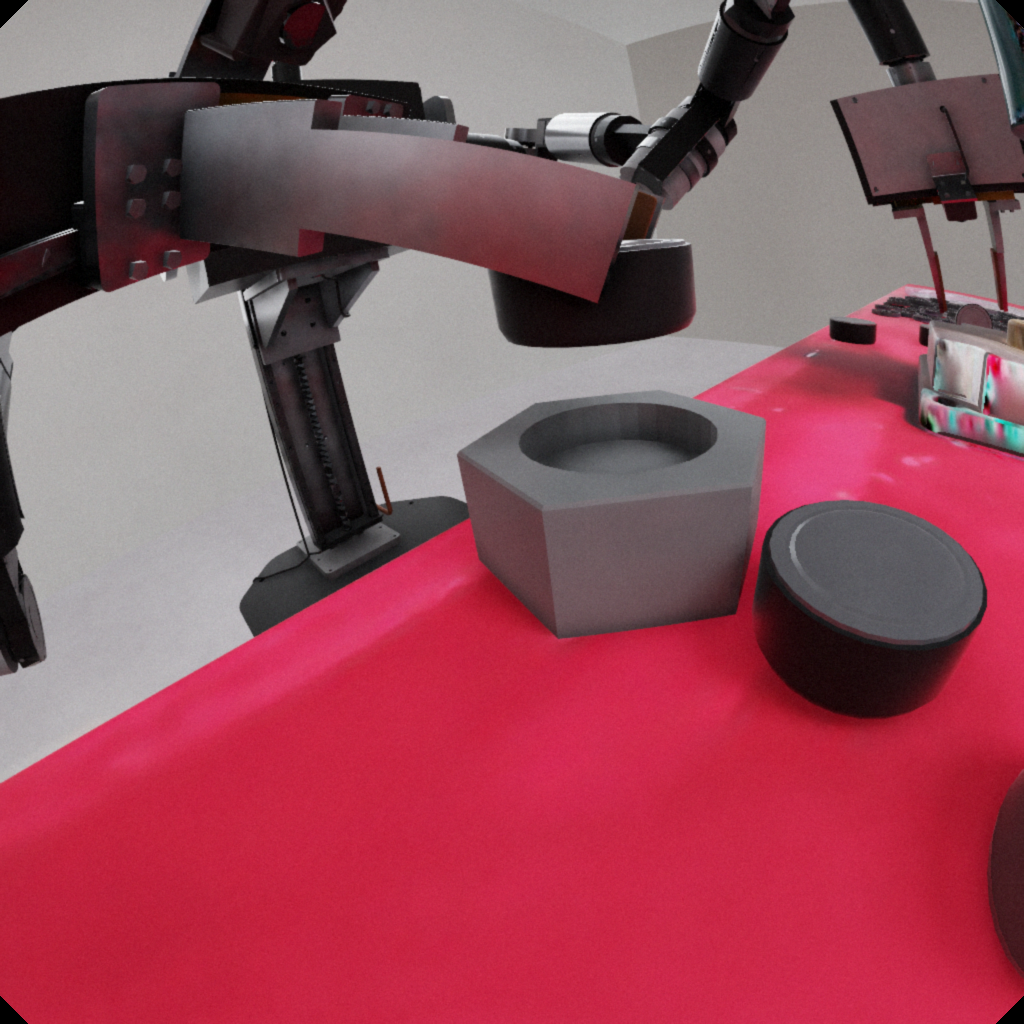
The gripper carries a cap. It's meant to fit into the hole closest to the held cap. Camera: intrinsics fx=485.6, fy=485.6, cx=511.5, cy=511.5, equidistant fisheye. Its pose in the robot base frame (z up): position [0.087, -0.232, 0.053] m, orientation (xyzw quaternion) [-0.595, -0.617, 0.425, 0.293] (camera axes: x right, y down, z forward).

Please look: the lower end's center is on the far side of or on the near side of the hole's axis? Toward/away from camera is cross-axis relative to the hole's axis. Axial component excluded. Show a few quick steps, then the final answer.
Lower end at (598, 323), hole at (618, 431)
Gap along the axis ≈ 18.6 mm
Pushed straight in, it lands at (606, 422)
Its miss has a component of 9.6 px to the far side
Scale that way ≈ 1.8 px/mm
Offset = 9.6 / 1.8 = 5.3 mm
Final answer: Far side
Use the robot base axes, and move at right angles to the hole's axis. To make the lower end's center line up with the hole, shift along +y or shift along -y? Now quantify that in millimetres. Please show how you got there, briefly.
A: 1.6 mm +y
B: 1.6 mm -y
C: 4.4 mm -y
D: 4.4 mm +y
Move right ≈ 1.9 mm, along [0.05, 1.00, 0.00]
Move to the far side ≈ -5.3 mm, along [-1.00, 0.05, 0.00]
y: 1.9 × 1.0 + -5.3 × 0.05 = 1.6 mm
Final answer: A
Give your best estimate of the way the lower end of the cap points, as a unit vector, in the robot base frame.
[-0.07, 0.02, -1.00]
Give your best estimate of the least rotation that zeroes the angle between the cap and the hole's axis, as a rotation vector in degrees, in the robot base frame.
[-1, -4, 0]
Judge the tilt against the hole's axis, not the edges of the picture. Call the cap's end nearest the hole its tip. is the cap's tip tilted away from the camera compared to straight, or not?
yes
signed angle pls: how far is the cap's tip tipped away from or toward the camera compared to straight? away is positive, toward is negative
+4°
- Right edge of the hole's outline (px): (716, 426)
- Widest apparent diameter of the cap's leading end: 193 px
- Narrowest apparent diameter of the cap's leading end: 39 px
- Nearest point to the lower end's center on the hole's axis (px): (609, 327)
